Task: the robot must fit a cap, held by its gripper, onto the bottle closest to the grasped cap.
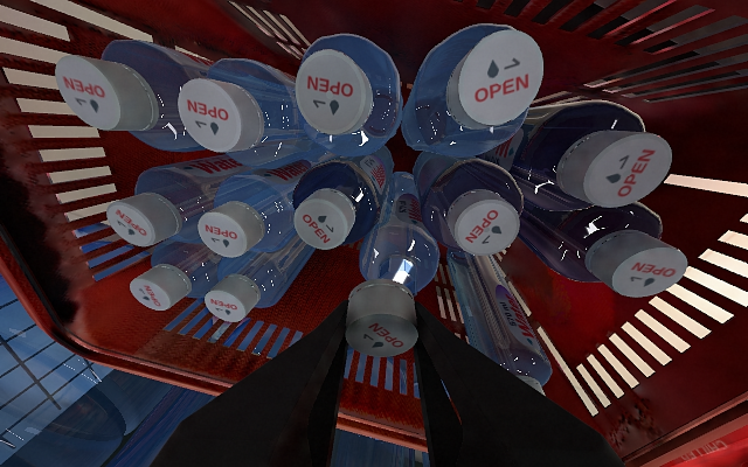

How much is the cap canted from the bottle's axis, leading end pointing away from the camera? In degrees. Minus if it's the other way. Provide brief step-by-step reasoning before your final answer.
If it were straight, the cap would be seen about 43° from end-on
It's seen about 49° from end-on
Its rear end leans 49 - 43 = 6° away from the camera, so its leading end points towards the camera
=> -6
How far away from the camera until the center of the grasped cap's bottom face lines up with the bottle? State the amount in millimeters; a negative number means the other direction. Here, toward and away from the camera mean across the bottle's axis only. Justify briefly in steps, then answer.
Leading end at (381,301), bottle at (397,287)
Gap along the axis ≈ 26.9 mm
Pushed straight on, it lands at (385,270)
Its miss has a component of 16.1 px towards the camera
Scale that way ≈ 1.31 px/mm
Offset = 16.1 / 1.31 = 12.3 mm
=> 12.3
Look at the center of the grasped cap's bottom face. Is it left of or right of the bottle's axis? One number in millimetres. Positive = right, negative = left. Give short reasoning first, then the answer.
Leading end at (381,301), bottle at (397,287)
Gap along the axis ≈ 26.9 mm
Pushed straight on, it lands at (385,270)
Its miss has a component of 13.3 px left
Scale that way ≈ 1.64 px/mm
Offset = 13.3 / 1.64 = 8.1 mm
=> -8.1
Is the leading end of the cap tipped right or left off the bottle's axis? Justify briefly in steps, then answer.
Leading end at (381,301)
10 mm back along its center line: (381,319)
If it were straight, that would be at (378,317)
The difference has a component of 2.4 px right
At about 2.19 px/mm, that's 2.4 / 2.19 = 1.1 mm
Its rear end leans asin(1.1 / 10) = 6° that way, so its leading end points left
=> left
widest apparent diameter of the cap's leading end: 65 px
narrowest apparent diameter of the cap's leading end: 44 px
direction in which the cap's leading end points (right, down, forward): [0.01, -0.54, 0.84]
